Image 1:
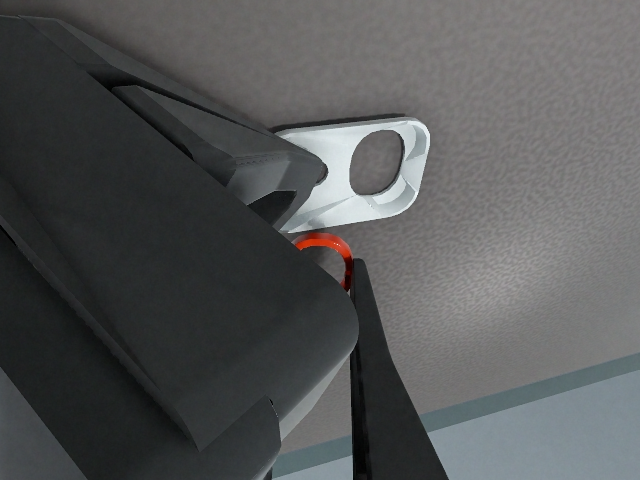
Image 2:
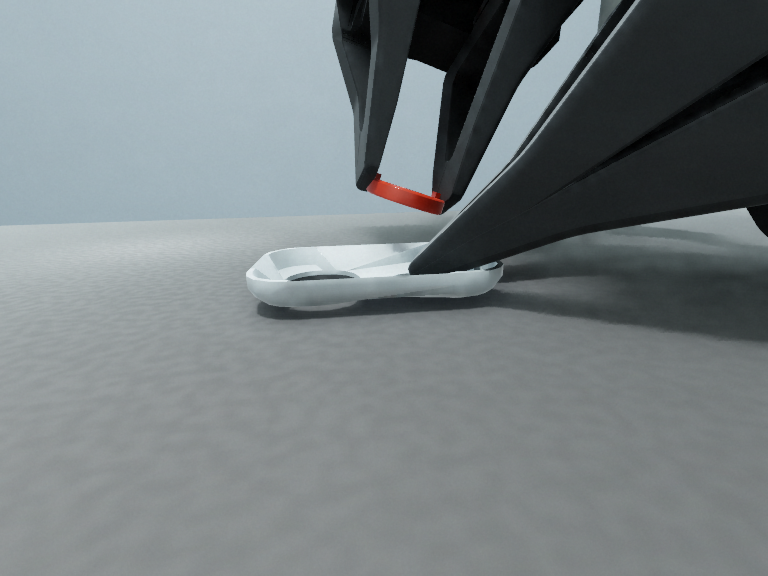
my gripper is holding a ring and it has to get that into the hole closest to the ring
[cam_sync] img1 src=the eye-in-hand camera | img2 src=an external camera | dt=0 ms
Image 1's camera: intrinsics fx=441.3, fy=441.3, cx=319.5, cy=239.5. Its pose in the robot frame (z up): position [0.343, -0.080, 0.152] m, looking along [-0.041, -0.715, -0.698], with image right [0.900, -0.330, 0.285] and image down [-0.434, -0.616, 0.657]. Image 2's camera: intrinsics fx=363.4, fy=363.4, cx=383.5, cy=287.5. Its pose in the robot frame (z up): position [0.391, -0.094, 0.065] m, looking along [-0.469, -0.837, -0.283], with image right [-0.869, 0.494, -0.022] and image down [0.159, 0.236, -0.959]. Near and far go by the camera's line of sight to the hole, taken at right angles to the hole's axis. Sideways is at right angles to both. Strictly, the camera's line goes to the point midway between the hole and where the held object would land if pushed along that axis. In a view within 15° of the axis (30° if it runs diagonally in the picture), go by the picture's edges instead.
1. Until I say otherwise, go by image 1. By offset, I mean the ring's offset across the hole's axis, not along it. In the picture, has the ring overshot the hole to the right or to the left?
It has overshot to the left.
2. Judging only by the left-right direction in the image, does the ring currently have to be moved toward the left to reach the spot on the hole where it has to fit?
No
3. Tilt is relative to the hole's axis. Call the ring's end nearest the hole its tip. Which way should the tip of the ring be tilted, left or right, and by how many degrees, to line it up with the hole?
Left, 16 degrees
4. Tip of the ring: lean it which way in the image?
Left
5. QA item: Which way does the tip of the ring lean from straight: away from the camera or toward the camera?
The tip leans 10° away from the camera.
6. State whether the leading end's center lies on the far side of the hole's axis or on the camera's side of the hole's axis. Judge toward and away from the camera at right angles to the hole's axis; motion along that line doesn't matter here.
far side
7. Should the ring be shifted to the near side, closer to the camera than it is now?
Yes
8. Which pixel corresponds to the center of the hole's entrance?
(345,179)
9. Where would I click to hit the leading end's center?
(318,265)
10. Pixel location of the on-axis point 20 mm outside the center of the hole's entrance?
(368,220)
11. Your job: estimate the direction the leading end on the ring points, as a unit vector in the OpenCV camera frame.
[0.03, -0.64, 0.76]
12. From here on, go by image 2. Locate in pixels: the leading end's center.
(402,202)
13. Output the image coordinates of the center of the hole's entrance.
(374,259)
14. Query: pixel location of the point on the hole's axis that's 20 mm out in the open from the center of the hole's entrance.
(371,168)
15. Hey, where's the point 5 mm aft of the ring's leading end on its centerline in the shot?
(407,185)
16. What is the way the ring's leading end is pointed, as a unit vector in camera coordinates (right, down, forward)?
[-0.30, 0.92, 0.27]
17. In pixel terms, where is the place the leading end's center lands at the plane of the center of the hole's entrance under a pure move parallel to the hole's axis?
(402,241)
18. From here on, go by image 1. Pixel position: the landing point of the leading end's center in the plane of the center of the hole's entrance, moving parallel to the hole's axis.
(309,242)
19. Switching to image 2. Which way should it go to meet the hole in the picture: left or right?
Left
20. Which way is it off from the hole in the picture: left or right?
Right
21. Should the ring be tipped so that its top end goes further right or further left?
left
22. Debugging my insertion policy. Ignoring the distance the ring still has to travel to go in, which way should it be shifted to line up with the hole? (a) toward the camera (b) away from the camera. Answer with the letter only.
a
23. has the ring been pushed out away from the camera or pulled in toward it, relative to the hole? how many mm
pushed out away from the camera, 25.3 mm
